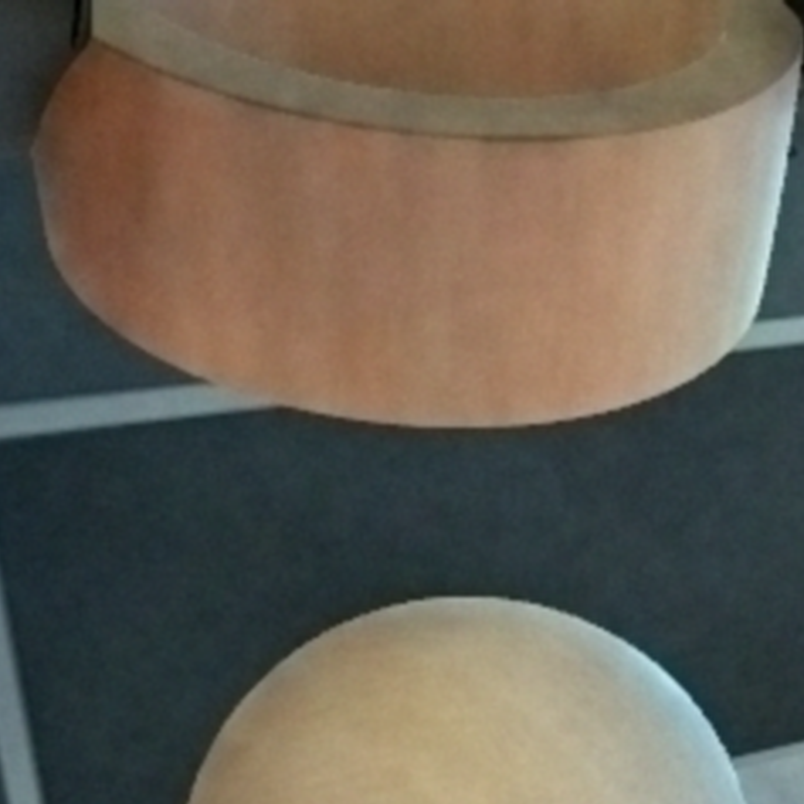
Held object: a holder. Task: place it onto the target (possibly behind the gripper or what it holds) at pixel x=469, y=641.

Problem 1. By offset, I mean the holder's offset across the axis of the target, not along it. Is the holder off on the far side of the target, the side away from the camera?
Yes

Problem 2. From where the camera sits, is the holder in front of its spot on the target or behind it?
behind

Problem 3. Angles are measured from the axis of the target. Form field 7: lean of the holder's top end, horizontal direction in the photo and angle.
Right, 2°

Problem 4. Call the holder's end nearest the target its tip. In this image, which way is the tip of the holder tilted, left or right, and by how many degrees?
Left, 2 degrees

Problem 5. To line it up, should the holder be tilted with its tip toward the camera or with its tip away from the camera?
Tilt it 7° with its tip toward the camera.

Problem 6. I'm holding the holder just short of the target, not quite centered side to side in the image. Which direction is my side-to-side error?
Leftward.
